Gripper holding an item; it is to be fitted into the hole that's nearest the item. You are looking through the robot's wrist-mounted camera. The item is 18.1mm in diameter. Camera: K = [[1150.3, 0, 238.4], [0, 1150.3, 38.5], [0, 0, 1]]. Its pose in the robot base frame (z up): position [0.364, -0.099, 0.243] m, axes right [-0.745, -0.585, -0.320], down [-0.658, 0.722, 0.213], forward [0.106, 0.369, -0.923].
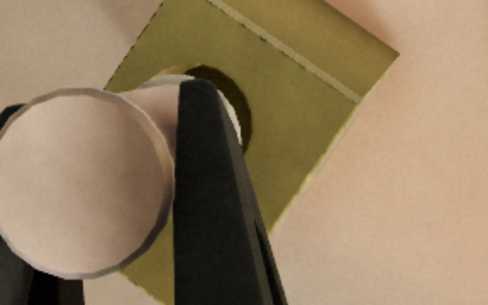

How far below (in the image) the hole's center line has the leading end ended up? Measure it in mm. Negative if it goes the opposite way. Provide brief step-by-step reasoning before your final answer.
Leading end at [177, 139], hole at [191, 124]
Gap along the axis ≈ 31.0 mm
Pushed straight in, it lands at [210, 127]
Its miss has a component of 2.8 px toward the bottom of the picture
Scale that way ≈ 6.0 px/mm
Offset = 2.8 / 6.0 = 0.5 mm
Answer: +0.5
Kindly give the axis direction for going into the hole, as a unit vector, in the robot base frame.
[0.00, 0.31, -0.95]
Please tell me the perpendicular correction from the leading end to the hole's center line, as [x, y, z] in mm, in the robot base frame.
[2.7, 1.7, 0.5]
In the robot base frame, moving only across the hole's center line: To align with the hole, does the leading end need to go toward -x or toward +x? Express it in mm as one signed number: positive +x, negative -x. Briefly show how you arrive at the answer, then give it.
Move to the right ≈ -3.2 mm, along [-0.75, -0.63, -0.20]
Move toward the bottom of the picture ≈ -0.5 mm, along [-0.66, 0.71, 0.23]
x: -3.2 × -0.75 + -0.5 × -0.66 = 2.7 mm
Answer: +2.7
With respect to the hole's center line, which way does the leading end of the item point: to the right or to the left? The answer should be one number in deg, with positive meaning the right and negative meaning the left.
0
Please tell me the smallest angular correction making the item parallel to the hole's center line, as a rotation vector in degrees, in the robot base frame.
[1, 0, 0]
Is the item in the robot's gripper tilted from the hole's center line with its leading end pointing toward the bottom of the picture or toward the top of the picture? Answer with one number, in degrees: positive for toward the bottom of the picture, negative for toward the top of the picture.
-1
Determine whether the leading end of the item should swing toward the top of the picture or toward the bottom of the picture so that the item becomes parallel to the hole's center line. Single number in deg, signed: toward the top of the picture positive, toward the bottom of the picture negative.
-1
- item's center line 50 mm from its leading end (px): [83, 180]
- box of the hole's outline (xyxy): [131, 63, 251, 185]
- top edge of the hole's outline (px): [191, 62]
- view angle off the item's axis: 11°
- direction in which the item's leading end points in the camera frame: [0.13, 0.01, 0.99]
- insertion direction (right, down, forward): [0.12, 0.02, 0.99]
